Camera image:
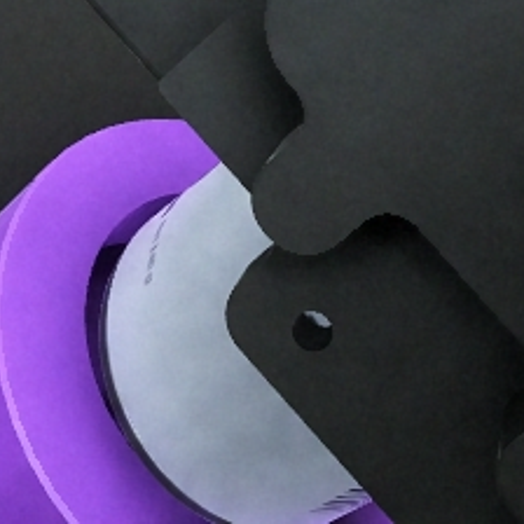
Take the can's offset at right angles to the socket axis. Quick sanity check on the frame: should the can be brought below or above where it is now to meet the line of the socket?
Above

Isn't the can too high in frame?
No

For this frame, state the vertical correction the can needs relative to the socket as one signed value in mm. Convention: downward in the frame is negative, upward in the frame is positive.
+2.9 mm

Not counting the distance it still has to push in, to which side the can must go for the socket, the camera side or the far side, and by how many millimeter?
To the far side, 3.8 mm.

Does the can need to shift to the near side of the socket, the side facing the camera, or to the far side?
far
